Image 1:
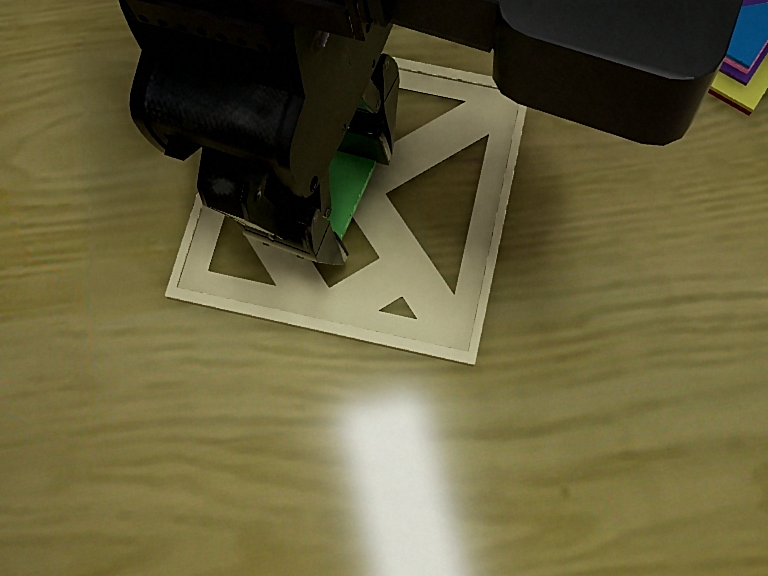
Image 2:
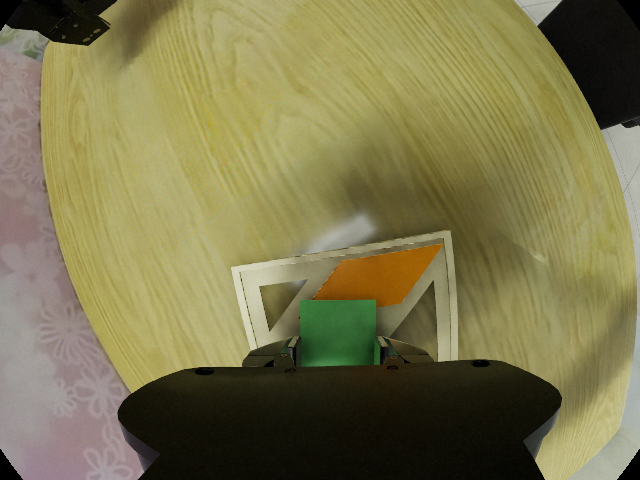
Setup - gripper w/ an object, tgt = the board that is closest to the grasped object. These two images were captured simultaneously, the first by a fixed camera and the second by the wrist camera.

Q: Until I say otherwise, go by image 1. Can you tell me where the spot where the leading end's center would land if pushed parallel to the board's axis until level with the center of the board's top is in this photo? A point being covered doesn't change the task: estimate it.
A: (313, 198)

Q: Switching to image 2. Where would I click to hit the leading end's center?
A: (338, 336)

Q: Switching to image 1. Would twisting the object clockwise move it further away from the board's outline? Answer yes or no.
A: Yes

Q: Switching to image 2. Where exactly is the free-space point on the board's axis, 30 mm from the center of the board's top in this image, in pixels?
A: (359, 379)

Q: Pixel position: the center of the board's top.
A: (356, 353)

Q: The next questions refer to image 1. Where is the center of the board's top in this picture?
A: (355, 187)

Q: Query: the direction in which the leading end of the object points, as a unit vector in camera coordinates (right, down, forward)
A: [0.18, 0.38, 0.91]

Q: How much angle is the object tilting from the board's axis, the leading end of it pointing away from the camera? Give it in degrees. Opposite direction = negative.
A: -6.6

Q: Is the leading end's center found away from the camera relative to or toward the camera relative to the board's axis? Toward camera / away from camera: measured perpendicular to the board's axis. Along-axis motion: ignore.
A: toward

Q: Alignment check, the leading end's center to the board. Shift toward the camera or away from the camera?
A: away

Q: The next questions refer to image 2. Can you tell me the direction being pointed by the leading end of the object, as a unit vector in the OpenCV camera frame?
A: [0.06, 0.14, 0.99]

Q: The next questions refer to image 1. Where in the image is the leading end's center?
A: (311, 192)

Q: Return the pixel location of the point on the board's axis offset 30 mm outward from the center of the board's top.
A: (352, 156)

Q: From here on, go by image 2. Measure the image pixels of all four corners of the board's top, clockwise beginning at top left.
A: (239, 271), (443, 237), (448, 406), (283, 430)

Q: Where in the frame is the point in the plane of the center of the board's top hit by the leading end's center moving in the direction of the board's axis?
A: (338, 332)

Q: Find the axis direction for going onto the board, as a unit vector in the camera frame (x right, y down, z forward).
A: [0.07, -0.06, 1.00]
